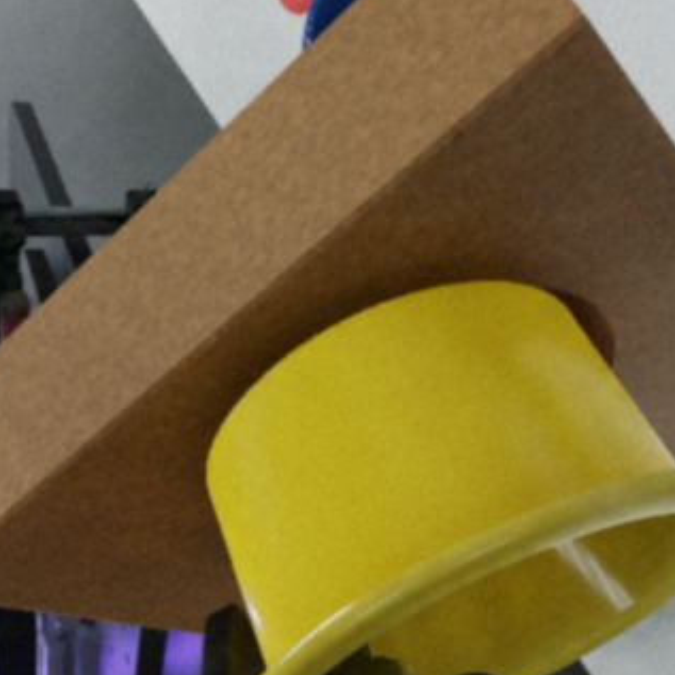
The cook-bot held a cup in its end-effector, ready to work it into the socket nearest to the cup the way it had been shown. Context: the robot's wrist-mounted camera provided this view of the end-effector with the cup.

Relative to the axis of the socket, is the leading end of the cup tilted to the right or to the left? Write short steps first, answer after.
Leading end at (390, 408)
30 mm back along its center line: (463, 553)
If it were straight, that would be at (456, 552)
The difference has a component of 5.8 px to the right
At about 6.15 px/mm, that's 5.8 / 6.15 = 0.9 mm
Its rear end leans asin(0.9 / 30) = 2° that way, so its leading end points to the left
Answer: left
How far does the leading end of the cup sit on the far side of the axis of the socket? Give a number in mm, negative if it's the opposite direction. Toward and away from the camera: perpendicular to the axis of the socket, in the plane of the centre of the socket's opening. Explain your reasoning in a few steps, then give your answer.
Leading end at (390, 408), socket at (434, 426)
Gap along the axis ≈ 4.0 mm
Pushed straight in, it lands at (383, 390)
Its miss has a component of 53.8 px nearer to the camera
Scale that way ≈ 2.72 px/mm
Offset = 53.8 / 2.72 = 19.8 mm
Answer: -19.8
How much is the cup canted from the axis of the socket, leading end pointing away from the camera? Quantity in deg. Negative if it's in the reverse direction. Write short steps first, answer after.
If it were straight, the cup would be seen about 59° from end-on
It's seen about 63° from end-on
Its rear end leans 63 - 59 = 4° further from the camera, so its leading end points nearer to the camera
Answer: -4
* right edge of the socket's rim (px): (614, 342)
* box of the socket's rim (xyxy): [245, 286, 614, 533]
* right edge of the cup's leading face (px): (563, 321)
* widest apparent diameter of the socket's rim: 398 px
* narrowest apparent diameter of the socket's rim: 196 px
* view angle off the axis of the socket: 61°
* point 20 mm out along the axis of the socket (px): (475, 510)
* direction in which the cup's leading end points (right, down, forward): [-0.38, -0.79, 0.48]
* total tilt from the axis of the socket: 4°
